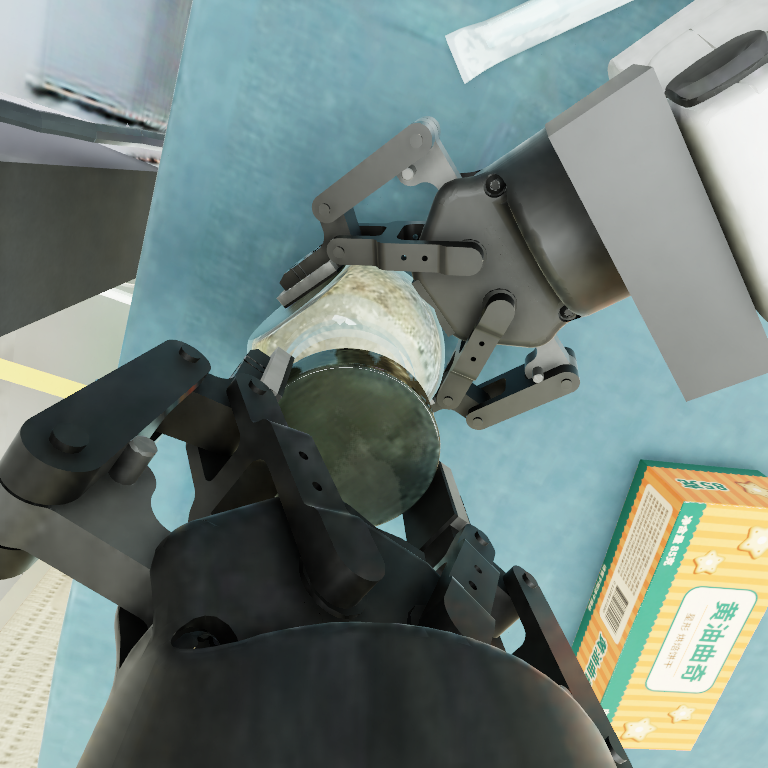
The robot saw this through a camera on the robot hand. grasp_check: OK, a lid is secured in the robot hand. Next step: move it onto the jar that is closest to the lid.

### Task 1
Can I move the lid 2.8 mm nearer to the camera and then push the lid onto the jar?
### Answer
Yes. It's already straight, so go ahead.

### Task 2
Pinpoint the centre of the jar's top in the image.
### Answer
(346, 399)

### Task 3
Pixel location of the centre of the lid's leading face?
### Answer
(346, 431)

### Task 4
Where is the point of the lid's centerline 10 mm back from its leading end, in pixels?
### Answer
(346, 443)

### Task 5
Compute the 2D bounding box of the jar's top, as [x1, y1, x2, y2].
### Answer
[272, 329, 419, 463]

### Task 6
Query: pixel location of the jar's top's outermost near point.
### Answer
(348, 328)

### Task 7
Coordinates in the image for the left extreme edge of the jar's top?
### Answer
(272, 398)

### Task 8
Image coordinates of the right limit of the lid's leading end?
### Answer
(433, 432)

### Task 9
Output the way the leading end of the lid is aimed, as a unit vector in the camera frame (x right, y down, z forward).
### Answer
[-0.06, -0.37, 0.93]

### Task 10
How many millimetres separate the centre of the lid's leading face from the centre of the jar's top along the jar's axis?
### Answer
22.8 mm

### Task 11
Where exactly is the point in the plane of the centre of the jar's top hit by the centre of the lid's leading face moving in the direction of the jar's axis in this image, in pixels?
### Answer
(347, 406)

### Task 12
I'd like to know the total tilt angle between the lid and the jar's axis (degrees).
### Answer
0.4
